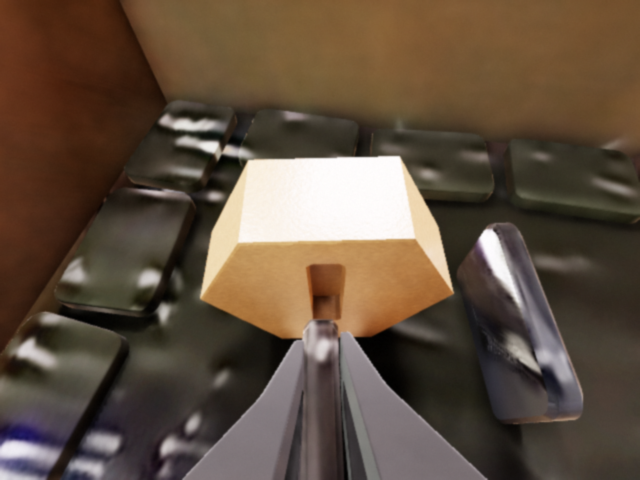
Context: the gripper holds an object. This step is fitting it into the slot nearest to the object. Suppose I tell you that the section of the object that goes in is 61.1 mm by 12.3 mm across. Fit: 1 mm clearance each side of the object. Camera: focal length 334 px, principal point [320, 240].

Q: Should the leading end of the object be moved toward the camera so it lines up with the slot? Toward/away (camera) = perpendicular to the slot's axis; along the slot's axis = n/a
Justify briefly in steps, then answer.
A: Leading end at [322, 329], slot at [326, 297]
Gap along the axis ≈ 12.4 mm
Pushed straight in, it lands at [321, 300]
Its miss has a component of 2.4 px away from the camera
Scale that way ≈ 0.85 px/mm
Offset = 2.4 / 0.85 = 2.8 mm
So: Yes
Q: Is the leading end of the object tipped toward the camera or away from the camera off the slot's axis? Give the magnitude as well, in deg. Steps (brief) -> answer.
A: If it were straight, the object would be seen about 74° from end-on
It's seen about 81° from end-on
Its back end leans 81 - 74 = 7° away from the camera, so its leading end points toward the camera
So: 7° toward
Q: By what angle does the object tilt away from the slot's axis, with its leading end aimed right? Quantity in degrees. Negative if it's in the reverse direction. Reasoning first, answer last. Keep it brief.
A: Leading end at [322, 329]
30 mm back along its center line: [323, 412]
If it were straight, that would be at [323, 412]
The difference has a component of 0.0 px left
At about 2.74 px/mm, that's 0.0 / 2.74 = 0.0 mm
Its back end leans asin(0.0 / 30) = 0° that way
So: 0
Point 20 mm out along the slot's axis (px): [328, 346]
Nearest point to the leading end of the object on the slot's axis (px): [327, 327]
